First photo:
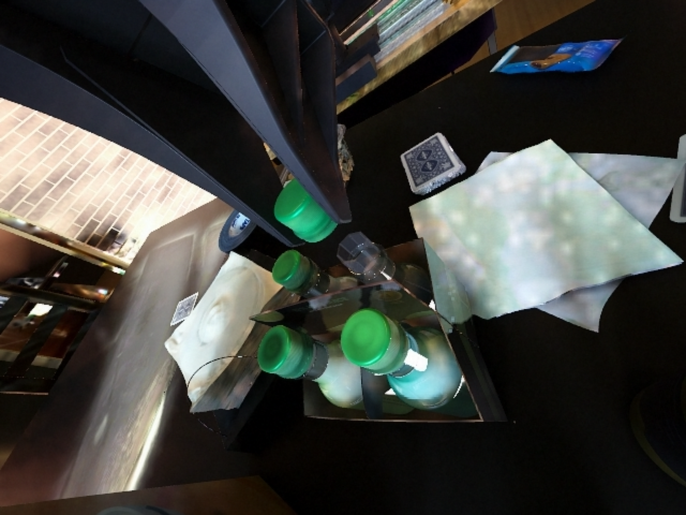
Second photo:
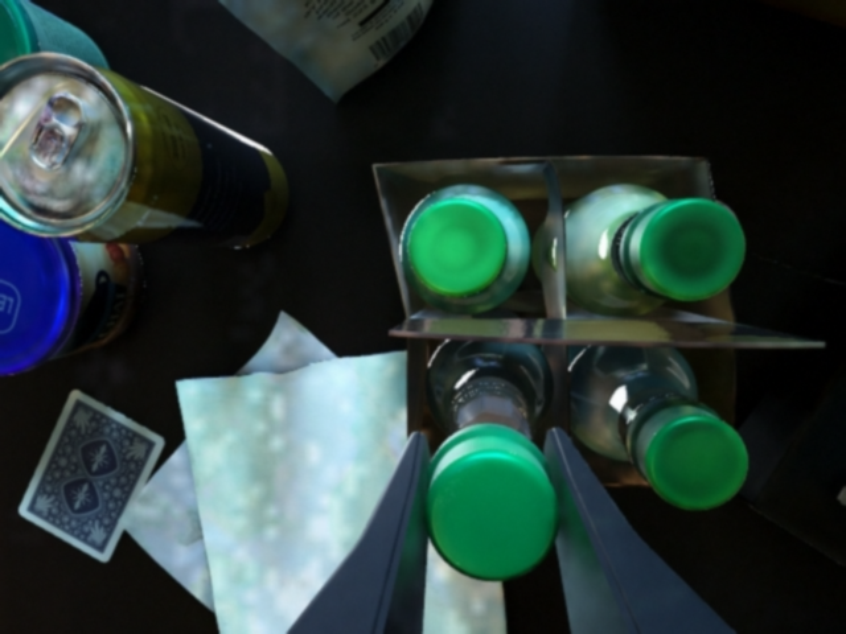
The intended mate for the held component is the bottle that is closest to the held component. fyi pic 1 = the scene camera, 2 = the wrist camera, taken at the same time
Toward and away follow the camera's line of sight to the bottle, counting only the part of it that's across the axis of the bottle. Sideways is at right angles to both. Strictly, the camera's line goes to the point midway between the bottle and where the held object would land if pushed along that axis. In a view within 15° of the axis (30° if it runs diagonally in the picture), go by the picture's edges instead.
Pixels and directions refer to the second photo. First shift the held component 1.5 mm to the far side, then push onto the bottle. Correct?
No. Swing the held component's back end 2° to the far side, pivoting on its leading end. Then make that move, and push it straight on.
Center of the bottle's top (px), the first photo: (351, 247)
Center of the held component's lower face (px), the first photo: (321, 219)
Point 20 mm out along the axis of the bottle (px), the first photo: (330, 227)
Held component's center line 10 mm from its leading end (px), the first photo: (307, 208)
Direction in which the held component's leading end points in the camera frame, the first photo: [0.59, 0.43, 0.69]
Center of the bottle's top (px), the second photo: (491, 445)
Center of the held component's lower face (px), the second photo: (488, 481)
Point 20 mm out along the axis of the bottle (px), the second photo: (492, 473)
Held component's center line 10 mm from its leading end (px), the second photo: (489, 499)
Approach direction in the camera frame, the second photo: [0.10, -0.10, 0.99]
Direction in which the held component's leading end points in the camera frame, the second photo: [0.08, -0.07, 0.99]
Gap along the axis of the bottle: 28.5 mm
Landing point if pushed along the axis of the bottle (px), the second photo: (487, 440)
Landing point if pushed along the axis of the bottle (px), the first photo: (353, 248)
